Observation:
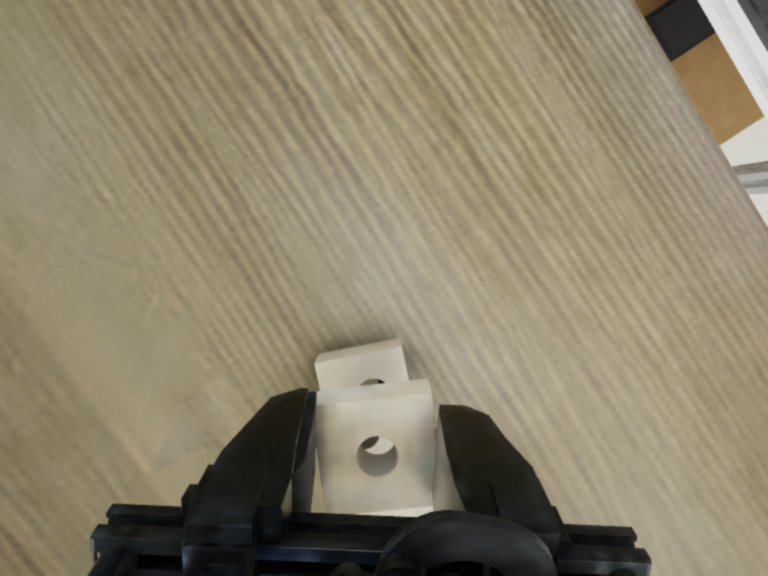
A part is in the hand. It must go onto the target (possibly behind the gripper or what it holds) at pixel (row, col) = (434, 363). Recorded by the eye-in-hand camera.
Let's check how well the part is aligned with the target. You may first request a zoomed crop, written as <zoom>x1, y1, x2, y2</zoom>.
<zoom>310, 370, 490, 550</zoom>
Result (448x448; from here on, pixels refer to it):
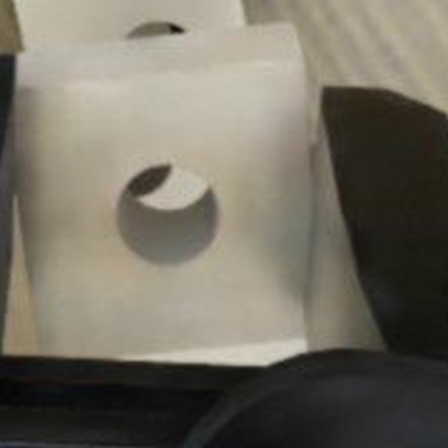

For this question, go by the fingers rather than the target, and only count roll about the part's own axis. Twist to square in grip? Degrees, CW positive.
+9°
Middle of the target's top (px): [131, 159]
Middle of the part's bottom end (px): [169, 164]
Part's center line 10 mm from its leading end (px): [169, 197]
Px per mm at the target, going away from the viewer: 8.7
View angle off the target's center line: 20 deg
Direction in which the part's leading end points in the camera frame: [-0.01, -0.10, 0.99]
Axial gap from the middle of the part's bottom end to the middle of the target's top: 1.3 mm
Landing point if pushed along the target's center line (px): [169, 159]
